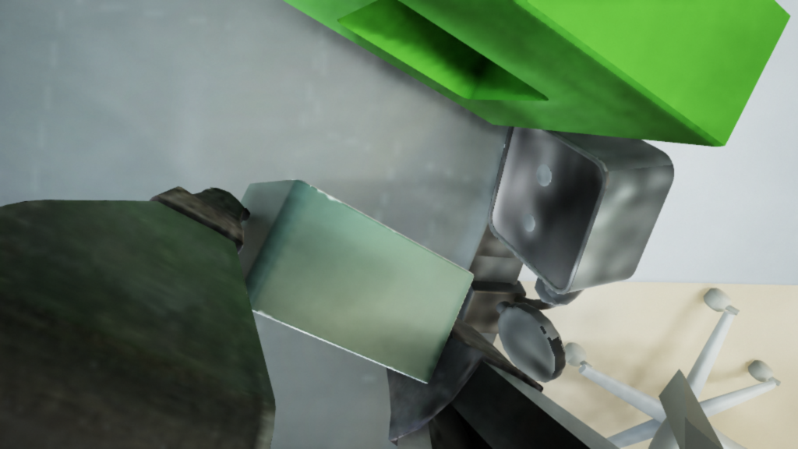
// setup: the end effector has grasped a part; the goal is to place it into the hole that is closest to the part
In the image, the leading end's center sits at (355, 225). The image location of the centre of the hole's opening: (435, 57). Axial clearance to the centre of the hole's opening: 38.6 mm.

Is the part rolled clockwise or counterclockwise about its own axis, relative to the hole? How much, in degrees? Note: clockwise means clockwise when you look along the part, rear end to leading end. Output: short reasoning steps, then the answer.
Across its leading end, its midline runs from (270, 179) to (429, 264)
Matched to the hole, that would run from (269, 179) to (430, 265)
So it's rolled about 2° clockwise
Answer: clockwise, 2°
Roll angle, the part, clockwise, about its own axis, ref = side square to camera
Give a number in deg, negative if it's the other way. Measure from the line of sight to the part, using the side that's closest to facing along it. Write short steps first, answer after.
Across its leading end, its midline runs from (270, 179) to (429, 264)
Square to the camera, that would run from (267, 183) to (441, 265)
So it's rolled about 22° clockwise
Answer: +22
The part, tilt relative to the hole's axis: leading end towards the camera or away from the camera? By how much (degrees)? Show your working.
If it were straight, the part would be seen about 94° from end-on
It's seen about 82° from end-on
Its rear end leans 94 - 82 = 12° towards the camera, so its leading end points away from the camera
Answer: away, 12°
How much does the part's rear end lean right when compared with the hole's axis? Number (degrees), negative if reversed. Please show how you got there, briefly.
Leading end at (355, 225)
20 mm back along its center line: (310, 320)
If it were straight, that would be at (311, 317)
The difference has a component of 0.3 px right
At about 5.21 px/mm, that's 0.3 / 5.21 = 0.1 mm
Its rear end leans asin(0.1 / 20) = 0° that way
Answer: 0
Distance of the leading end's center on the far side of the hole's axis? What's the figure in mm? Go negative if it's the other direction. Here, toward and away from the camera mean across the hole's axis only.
-11.8
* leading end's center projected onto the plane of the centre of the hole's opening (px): (442, 43)
